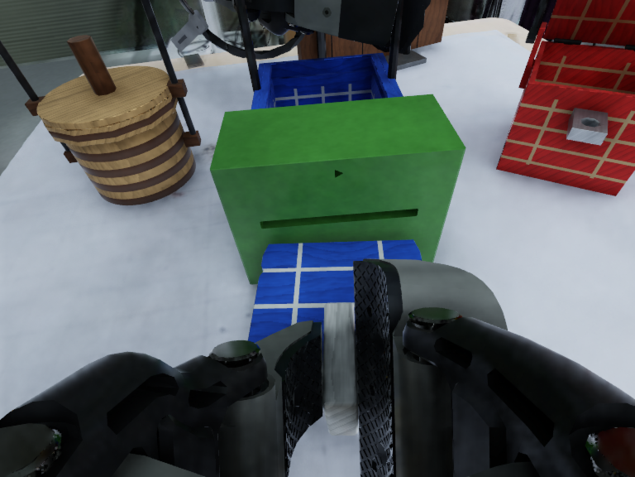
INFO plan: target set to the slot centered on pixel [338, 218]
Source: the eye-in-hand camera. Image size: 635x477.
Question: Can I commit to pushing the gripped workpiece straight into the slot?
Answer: Not yet. Tilt the gripped workpiece's rear end 5° to the right, pivoting on its leading end. Shift the gripped workpiece 1.1 mm to the right and 11.4 mm toward the viewer. Then guide it straight in.
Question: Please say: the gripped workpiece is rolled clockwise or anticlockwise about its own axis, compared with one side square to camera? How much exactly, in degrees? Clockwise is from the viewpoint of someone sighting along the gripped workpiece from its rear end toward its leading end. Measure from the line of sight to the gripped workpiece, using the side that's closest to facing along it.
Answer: 1° anticlockwise
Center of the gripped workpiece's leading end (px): (339, 244)
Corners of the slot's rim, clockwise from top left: (259, 221), (418, 208), (416, 216), (261, 228)
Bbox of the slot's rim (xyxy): [259, 208, 418, 228]
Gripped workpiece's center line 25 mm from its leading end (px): (340, 289)
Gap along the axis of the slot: 5.0 mm
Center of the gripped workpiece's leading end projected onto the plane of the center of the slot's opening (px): (338, 236)
